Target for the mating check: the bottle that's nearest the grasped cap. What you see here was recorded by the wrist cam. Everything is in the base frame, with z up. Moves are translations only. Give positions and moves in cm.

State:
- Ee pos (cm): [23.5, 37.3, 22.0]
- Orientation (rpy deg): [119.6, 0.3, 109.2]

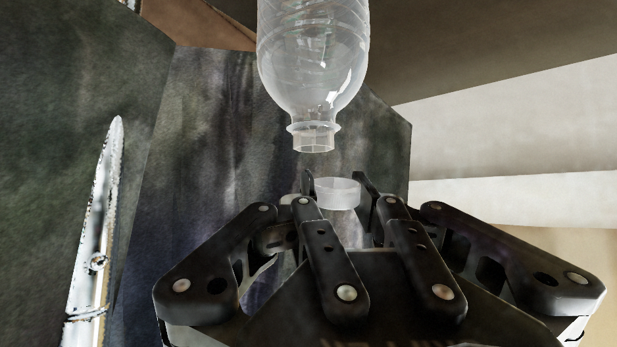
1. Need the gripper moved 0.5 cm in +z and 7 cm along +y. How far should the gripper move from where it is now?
[0.0, 7.0, 0.5]
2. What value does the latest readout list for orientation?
[119.6, 0.3, 109.2]
